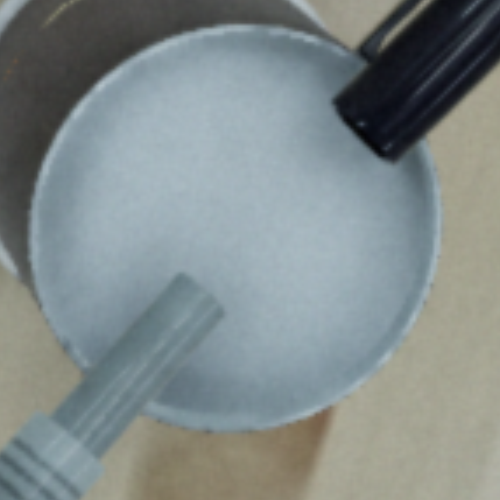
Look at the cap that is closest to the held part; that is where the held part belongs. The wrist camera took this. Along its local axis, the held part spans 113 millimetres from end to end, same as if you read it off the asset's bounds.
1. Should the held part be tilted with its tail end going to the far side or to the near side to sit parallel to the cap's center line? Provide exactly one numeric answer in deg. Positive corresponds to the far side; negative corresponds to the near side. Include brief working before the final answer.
If it were straight, the held part would be seen about 95° from end-on
It's seen about 77° from end-on
Its tail end leans 95 - 77 = 18° to the near side, so its leading end points to the far side
Final answer: 18

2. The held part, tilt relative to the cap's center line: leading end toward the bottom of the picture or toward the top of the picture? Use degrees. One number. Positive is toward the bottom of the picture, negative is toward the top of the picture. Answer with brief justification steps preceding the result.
Leading end at (200,294)
30 mm back along its center line: (54,460)
If it were straight, that would be at (47,445)
The difference has a component of 14.9 px toward the bottom of the picture
At about 7.37 px/mm, that's 14.9 / 7.37 = 2.0 mm
Its tail end leans asin(2.0 / 30) = 4° that way, so its leading end points toward the top of the picture
Final answer: -4
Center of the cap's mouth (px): (361,134)
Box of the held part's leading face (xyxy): [176, 272, 225, 316]
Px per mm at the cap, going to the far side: 0.6
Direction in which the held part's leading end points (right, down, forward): [0.63, -0.73, 0.28]
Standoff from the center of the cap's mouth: 31.4 mm
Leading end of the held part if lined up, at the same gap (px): (200,293)
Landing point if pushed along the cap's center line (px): (362,134)
